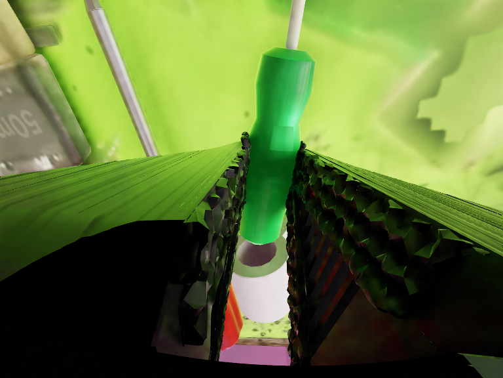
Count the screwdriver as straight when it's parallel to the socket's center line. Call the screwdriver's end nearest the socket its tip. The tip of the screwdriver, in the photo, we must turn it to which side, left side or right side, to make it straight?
right
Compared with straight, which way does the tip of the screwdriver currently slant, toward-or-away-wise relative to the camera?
Away from the camera
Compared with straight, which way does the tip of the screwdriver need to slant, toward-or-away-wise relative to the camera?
Toward the camera
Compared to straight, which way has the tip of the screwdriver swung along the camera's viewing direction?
Away from the camera
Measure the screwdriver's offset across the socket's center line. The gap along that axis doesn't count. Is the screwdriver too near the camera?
Yes
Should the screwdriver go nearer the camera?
No
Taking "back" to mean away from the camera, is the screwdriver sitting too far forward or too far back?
too far forward
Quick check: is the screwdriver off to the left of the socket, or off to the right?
It's off to the right.
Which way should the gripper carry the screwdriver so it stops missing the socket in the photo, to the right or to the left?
It should carry it to the left.
